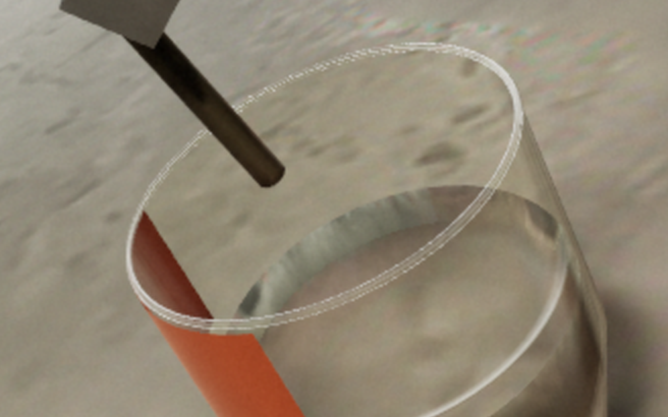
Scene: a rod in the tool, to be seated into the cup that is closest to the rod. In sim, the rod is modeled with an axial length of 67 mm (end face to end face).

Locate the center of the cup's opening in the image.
(309, 168)
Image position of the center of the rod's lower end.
(273, 177)
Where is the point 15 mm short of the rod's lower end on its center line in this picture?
(207, 104)
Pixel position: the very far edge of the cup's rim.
(263, 91)
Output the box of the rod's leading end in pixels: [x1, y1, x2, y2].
[260, 165, 286, 189]
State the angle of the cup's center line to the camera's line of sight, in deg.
60
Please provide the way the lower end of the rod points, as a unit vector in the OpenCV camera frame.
[0.63, 0.68, 0.38]
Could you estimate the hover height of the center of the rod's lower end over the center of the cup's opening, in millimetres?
1.4
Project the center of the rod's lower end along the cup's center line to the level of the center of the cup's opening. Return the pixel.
(277, 184)
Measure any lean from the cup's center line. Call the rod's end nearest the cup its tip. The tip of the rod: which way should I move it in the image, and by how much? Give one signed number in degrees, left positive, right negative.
11°
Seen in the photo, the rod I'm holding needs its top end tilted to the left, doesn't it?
No
